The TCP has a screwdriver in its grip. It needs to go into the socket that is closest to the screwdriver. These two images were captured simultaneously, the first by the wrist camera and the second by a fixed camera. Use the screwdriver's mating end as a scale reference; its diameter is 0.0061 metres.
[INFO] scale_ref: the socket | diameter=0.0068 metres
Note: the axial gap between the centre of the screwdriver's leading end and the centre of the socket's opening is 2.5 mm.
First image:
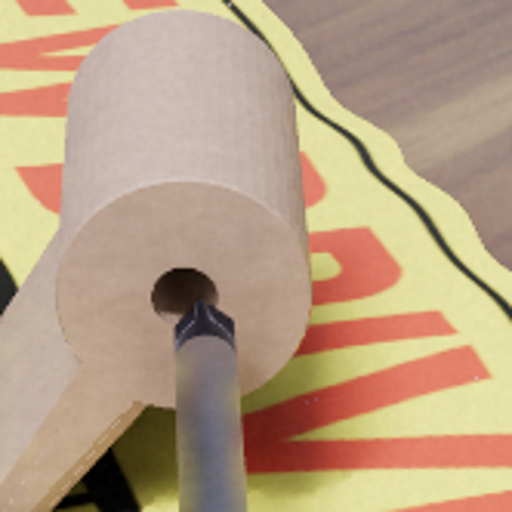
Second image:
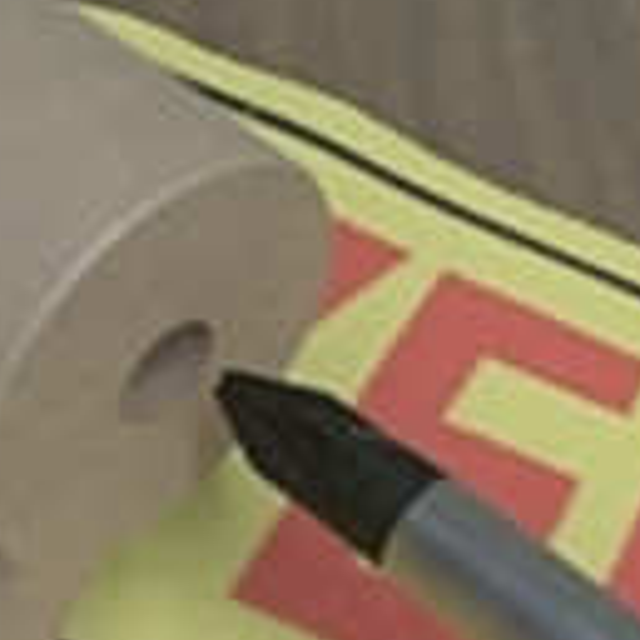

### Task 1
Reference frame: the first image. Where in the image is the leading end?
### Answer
(203,307)
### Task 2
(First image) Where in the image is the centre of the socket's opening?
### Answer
(184,297)
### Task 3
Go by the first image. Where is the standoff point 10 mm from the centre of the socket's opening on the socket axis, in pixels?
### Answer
(185,342)
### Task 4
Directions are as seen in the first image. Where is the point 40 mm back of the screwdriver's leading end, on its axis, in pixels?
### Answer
(210,482)
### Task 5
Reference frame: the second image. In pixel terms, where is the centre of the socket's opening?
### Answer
(166,374)
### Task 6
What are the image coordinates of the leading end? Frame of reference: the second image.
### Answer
(223,380)
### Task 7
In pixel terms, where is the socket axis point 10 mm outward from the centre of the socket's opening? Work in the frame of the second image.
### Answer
(299,483)
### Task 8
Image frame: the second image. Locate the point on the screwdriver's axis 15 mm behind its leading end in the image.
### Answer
(435,538)
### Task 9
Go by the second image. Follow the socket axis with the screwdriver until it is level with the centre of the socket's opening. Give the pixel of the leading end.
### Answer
(191,354)
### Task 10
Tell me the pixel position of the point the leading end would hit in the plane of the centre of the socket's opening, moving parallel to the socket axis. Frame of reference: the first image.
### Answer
(202,296)
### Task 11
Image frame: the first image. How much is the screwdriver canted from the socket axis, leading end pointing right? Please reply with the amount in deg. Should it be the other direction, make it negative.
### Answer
-0.4
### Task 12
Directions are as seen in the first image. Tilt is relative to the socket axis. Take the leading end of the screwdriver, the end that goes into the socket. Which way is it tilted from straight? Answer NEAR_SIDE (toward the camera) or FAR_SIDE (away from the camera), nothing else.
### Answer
FAR_SIDE
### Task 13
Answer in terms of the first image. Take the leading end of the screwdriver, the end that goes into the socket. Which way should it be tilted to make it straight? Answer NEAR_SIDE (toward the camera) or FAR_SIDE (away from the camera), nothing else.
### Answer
NEAR_SIDE
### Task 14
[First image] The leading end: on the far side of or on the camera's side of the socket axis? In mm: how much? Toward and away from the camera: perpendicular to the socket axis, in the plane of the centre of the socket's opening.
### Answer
0 mm
